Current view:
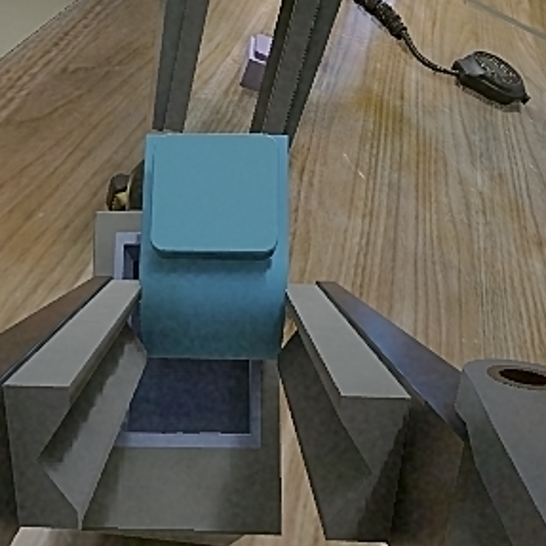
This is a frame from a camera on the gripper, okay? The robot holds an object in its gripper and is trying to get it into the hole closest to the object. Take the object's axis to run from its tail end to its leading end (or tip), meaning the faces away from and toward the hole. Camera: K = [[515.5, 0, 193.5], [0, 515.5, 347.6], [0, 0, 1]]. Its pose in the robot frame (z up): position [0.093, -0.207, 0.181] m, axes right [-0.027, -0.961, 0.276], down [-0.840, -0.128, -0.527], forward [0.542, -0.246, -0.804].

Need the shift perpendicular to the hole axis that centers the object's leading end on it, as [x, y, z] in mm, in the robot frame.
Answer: [-15.0, 5.7, -9.3]
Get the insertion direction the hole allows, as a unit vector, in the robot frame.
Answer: [0.41, -0.32, -0.85]
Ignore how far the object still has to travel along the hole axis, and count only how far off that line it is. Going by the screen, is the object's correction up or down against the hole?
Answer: The correction is down on the screen.
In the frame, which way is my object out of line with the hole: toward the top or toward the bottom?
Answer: top
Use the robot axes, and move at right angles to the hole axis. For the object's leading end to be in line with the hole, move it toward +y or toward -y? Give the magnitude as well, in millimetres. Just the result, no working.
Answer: +y, 5.7 mm
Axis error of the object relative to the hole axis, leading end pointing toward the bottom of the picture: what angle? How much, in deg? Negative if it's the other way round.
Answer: 1
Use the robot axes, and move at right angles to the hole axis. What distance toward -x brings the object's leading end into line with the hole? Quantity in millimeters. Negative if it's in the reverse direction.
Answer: 15.0
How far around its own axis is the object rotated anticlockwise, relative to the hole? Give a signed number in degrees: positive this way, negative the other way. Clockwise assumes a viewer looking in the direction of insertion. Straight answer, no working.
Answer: -1
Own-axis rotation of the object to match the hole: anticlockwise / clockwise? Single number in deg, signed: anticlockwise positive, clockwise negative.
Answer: 1
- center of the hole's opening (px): (185, 335)
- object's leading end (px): (214, 265)
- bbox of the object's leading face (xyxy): [147, 176, 278, 360]
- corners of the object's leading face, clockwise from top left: (155, 176), (278, 177), (277, 360), (147, 357)
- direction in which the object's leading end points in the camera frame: [0.04, 0.17, 0.98]
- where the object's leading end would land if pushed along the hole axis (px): (214, 271)
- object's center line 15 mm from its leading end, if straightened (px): (212, 244)
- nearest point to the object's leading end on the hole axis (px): (183, 331)
